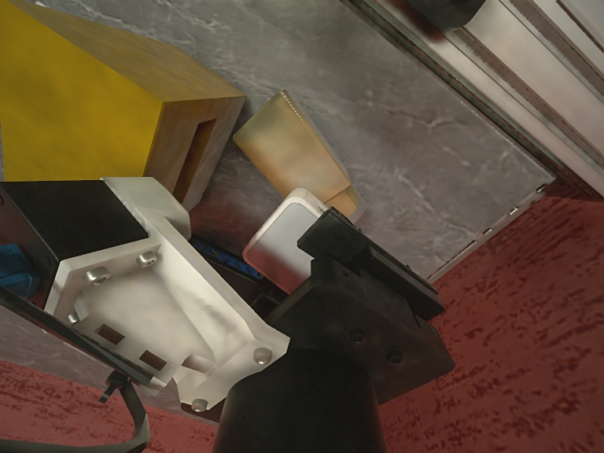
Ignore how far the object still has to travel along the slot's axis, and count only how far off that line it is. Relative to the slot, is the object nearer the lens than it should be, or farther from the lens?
Farther

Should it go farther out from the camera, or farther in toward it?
Farther in toward the camera, 4.2 mm.

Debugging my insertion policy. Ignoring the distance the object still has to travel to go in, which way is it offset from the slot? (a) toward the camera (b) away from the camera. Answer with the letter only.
b

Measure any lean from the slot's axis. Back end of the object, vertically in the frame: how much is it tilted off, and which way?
8°, down

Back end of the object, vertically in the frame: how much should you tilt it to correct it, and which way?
8°, up

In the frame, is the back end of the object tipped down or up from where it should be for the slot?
down

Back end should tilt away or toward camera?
away

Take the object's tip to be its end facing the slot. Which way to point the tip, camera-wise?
Toward the camera.

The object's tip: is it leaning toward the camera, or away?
away

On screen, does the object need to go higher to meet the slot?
Yes

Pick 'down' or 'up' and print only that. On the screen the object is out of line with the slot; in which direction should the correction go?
up

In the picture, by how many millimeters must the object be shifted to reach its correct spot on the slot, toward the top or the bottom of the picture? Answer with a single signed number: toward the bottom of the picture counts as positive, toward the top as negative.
-2.6 mm
